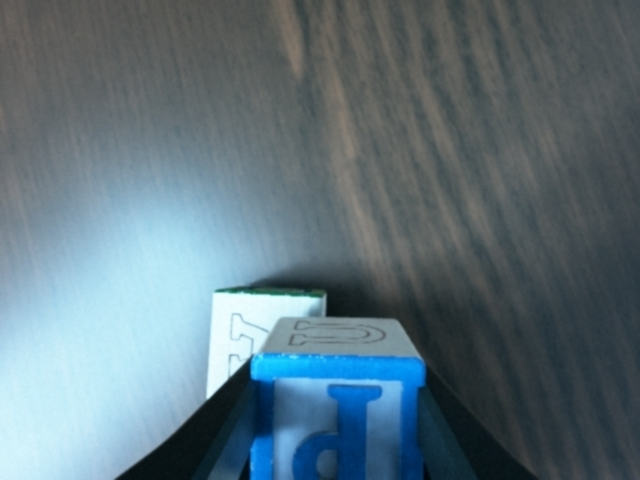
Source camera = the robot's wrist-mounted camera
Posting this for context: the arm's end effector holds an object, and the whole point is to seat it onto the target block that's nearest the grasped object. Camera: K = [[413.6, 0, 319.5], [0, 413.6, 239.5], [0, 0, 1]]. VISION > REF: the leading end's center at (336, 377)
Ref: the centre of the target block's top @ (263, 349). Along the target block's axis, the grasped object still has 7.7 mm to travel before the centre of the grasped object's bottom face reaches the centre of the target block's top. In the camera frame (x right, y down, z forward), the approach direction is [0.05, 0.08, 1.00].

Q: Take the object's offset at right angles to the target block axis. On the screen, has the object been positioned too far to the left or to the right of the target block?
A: It has been positioned too far to the right.
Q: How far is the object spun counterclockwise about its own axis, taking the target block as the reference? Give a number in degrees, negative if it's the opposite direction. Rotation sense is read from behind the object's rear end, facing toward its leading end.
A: +1
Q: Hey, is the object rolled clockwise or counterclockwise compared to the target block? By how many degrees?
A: Counterclockwise, 1 degree
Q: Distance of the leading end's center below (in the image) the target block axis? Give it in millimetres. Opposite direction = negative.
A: +5.4
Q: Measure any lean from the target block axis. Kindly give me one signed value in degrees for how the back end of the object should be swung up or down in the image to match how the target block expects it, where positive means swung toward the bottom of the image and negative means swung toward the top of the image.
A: -7°
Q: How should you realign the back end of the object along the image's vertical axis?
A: Tilt it up
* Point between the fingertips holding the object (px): (337, 377)
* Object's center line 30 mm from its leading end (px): (336, 441)
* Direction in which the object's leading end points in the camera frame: [0.04, -0.04, 1.00]
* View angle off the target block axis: 14 degrees
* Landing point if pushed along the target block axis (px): (336, 370)
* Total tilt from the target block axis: 7 degrees
